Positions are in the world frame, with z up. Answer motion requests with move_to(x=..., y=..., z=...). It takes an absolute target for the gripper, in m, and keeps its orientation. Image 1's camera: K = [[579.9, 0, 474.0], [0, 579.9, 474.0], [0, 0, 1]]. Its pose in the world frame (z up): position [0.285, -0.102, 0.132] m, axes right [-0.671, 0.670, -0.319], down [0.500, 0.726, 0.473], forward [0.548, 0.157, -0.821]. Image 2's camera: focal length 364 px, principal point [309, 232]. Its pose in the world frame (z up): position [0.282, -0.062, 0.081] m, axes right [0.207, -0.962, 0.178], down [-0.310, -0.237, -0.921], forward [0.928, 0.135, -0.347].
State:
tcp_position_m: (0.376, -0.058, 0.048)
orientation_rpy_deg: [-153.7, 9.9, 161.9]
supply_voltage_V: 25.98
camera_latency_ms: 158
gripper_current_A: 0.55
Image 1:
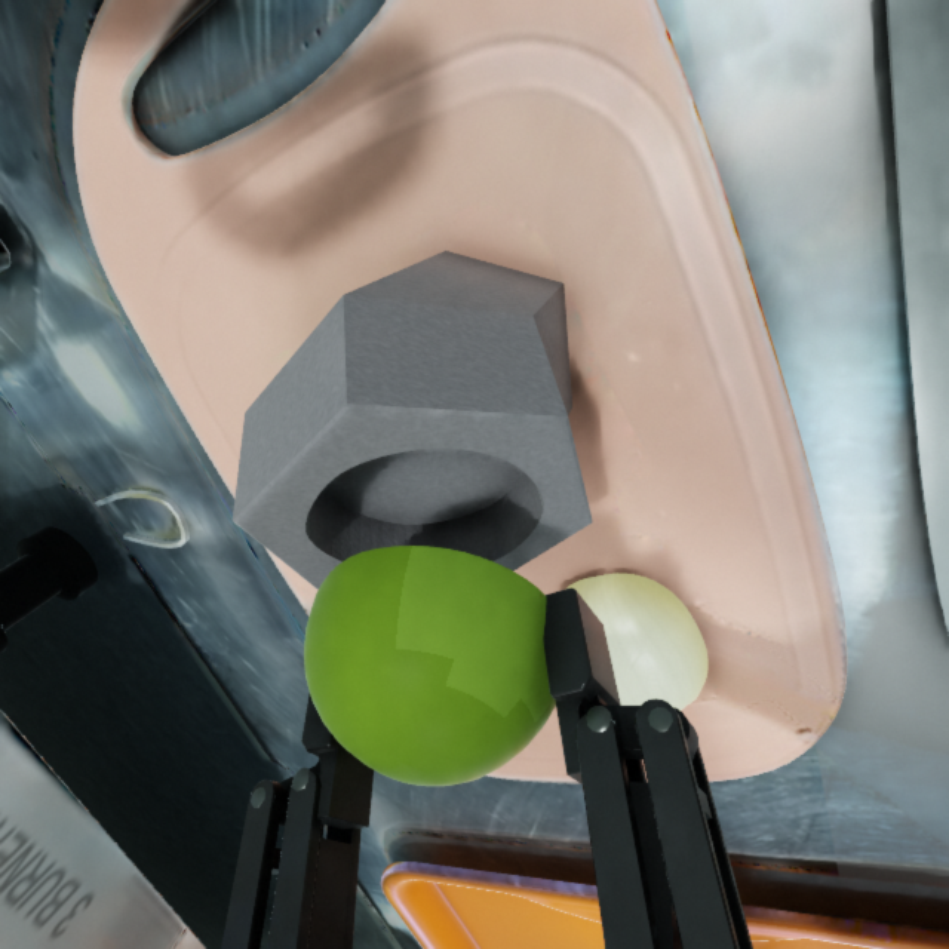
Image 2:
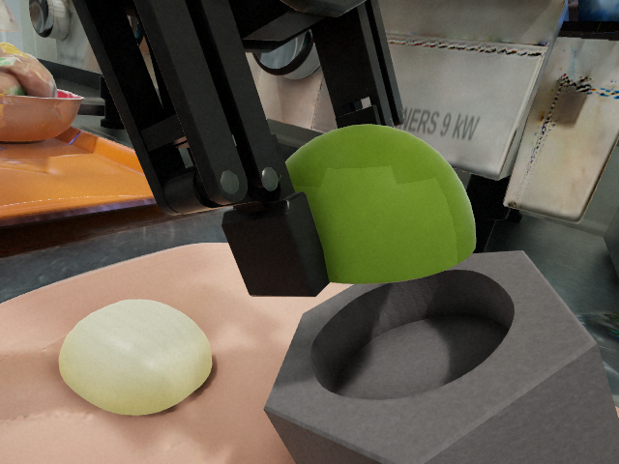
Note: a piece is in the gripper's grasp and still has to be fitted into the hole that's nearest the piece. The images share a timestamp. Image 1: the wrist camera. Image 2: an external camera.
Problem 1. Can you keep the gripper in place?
move_to(x=0.376, y=-0.058, z=0.048)
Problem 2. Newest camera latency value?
158 ms
